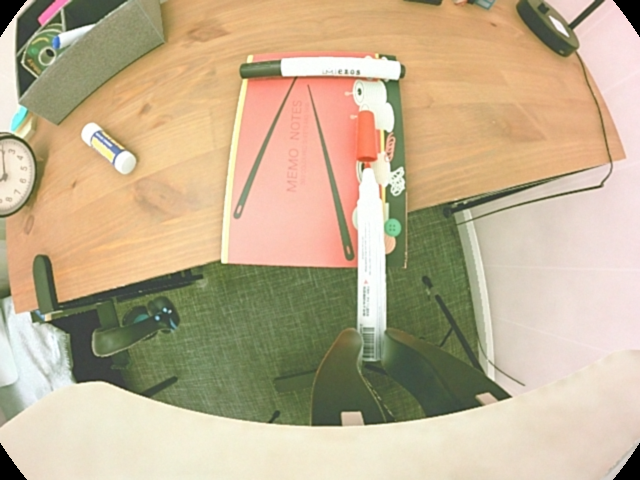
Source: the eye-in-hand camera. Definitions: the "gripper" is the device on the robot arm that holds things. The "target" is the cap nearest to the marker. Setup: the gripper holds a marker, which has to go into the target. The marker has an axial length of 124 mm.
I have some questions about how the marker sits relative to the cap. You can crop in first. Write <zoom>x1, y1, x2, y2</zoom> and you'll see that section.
<zoom>320, 120, 420, 220</zoom>
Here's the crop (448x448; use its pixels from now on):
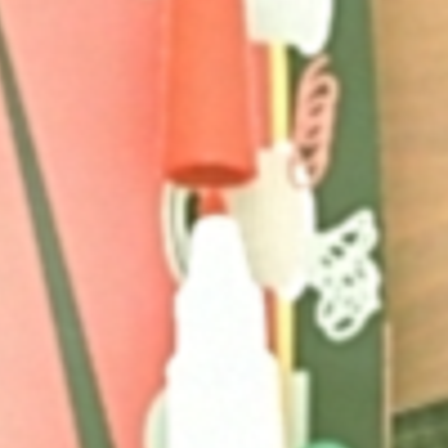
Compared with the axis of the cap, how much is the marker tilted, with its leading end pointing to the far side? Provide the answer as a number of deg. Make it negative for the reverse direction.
15
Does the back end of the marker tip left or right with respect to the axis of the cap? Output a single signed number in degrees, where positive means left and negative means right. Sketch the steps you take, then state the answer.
Leading end at (213, 196)
30 mm back along its center line: (222, 373)
If it were straight, that would be at (212, 389)
The difference has a component of 9.2 px right
At about 6.88 px/mm, that's 9.2 / 6.88 = 1.3 mm
Its back end leans asin(1.3 / 30) = 2° that way, so its leading end points left
So: -2
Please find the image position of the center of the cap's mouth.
(209, 175)
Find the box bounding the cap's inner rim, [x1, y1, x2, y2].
[169, 162, 249, 188]
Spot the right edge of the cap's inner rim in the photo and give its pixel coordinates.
(249, 176)
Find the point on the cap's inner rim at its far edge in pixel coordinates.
(209, 188)
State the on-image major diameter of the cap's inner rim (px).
81
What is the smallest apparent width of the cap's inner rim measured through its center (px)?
26
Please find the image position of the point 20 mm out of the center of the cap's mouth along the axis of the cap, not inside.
(209, 302)
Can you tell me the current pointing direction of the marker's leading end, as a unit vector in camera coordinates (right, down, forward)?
[0.03, -0.96, 0.29]
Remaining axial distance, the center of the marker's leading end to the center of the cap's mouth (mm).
2.7 mm
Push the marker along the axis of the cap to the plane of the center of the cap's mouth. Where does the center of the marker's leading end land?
(212, 179)
